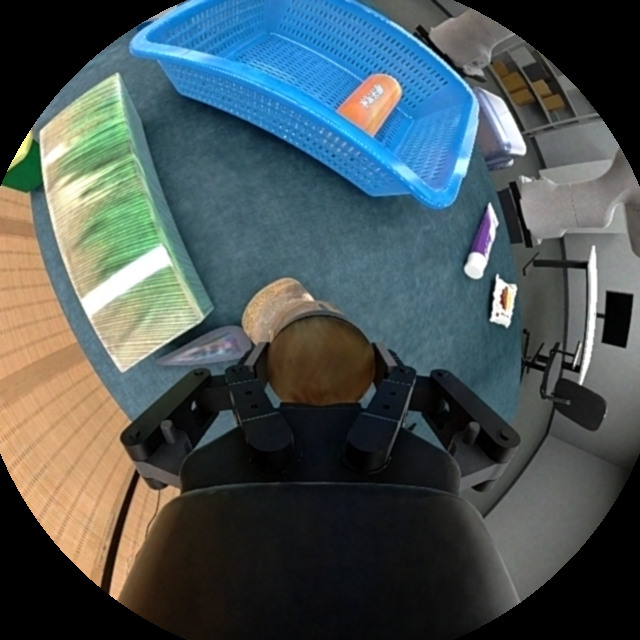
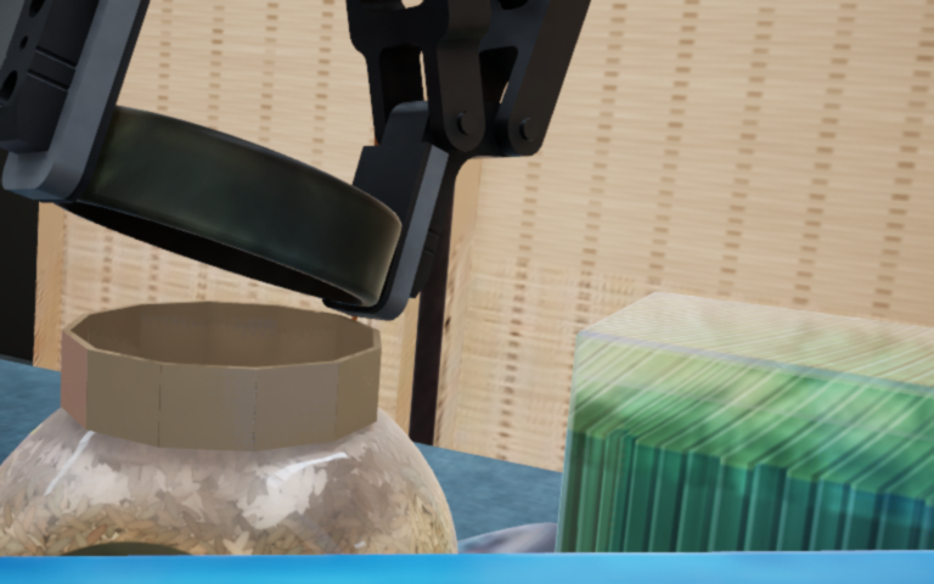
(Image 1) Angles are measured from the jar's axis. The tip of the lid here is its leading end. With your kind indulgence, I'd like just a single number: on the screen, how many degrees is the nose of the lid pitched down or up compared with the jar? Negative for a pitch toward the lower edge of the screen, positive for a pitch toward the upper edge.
+4°
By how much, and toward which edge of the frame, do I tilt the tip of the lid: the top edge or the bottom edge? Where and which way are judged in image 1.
4° toward the bottom edge
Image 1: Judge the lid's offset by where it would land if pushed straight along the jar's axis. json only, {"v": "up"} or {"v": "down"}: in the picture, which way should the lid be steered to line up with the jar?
{"v": "up"}
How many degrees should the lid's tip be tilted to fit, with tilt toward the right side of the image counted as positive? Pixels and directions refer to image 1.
-20°
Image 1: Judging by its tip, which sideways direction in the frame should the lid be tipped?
Left
